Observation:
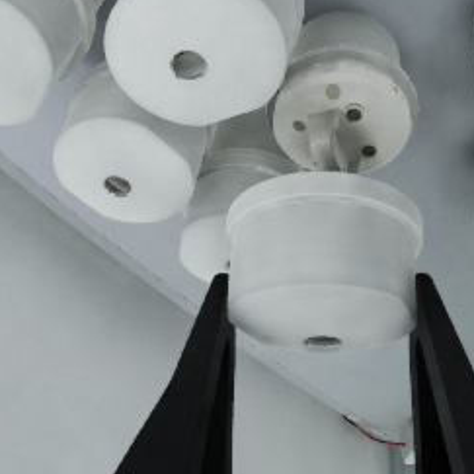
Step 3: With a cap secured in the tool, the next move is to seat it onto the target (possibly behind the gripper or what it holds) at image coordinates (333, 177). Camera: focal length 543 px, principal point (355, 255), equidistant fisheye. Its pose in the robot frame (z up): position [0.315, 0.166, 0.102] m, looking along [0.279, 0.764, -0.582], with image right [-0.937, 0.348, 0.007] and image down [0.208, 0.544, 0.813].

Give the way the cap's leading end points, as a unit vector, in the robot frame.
[-0.05, -0.14, -0.99]
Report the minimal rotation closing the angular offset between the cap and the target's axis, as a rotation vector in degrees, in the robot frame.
[8, -3, 0]
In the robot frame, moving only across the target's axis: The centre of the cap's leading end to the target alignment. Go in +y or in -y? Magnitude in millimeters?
+y, 3 mm
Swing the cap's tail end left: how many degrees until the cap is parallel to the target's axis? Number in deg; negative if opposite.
1
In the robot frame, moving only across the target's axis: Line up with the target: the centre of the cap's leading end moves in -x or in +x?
-x
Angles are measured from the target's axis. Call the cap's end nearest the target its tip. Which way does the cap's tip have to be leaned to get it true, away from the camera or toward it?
Away
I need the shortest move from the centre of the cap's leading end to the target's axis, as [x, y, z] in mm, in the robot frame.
[-1.0, 2.9, 0.0]
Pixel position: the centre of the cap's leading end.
(324, 227)
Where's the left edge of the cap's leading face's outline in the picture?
(228, 225)
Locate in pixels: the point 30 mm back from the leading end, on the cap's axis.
(322, 337)
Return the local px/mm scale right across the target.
3.5
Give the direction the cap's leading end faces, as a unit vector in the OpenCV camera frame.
[-0.01, -0.89, 0.45]
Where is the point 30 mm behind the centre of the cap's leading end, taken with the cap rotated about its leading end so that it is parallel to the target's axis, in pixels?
(321, 329)
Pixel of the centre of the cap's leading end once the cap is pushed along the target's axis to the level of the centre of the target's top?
(326, 171)
